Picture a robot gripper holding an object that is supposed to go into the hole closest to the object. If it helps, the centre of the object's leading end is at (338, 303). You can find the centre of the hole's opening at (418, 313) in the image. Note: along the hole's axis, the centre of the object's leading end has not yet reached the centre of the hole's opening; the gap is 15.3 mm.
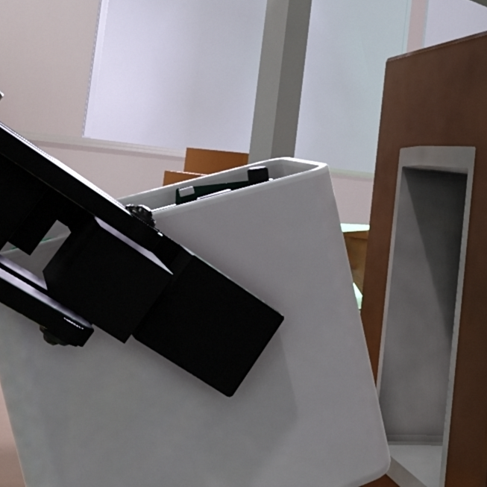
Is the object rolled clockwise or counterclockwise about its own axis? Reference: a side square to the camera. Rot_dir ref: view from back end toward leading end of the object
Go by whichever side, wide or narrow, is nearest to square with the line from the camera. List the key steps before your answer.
Across its leading end, its midline runs from (307, 159) to (368, 443)
Square to the camera, that would run from (294, 163) to (384, 452)
So it's rolled about 17° clockwise
Answer: clockwise
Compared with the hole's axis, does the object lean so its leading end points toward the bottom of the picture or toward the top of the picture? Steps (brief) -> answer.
Leading end at (338, 303)
50 mm back along its center line: (67, 391)
If it were straight, that would be at (61, 285)
The difference has a component of 106.3 px toward the bottom of the picture
At about 6.13 px/mm, that's 106.3 / 6.13 = 17.3 mm
Its back end leans asin(17.3 / 50) = 20° that way, so its leading end points toward the top of the picture
Answer: up
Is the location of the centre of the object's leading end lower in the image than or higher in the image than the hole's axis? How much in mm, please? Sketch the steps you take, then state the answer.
Leading end at (338, 303), hole at (418, 313)
Gap along the axis ≈ 15.3 mm
Pushed straight in, it lands at (413, 308)
Its miss has a component of 5.2 px toward the top of the picture
Scale that way ≈ 5.35 px/mm
Offset = 5.2 / 5.35 = 1.0 mm
Answer: 1.0 mm higher
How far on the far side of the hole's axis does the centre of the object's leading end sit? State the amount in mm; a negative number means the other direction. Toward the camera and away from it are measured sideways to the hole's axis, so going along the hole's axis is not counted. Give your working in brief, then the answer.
Leading end at (338, 303), hole at (418, 313)
Gap along the axis ≈ 15.3 mm
Pushed straight in, it lands at (413, 308)
Its miss has a component of 5.4 px to the far side
Scale that way ≈ 2.11 px/mm
Offset = 5.4 / 2.11 = 2.6 mm
Answer: 2.6
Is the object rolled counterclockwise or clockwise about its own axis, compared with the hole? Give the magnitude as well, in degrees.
3° clockwise
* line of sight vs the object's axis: 73°
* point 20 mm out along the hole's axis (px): (318, 307)
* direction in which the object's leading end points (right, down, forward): [0.91, -0.22, 0.36]
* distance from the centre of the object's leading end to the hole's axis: 2.7 mm
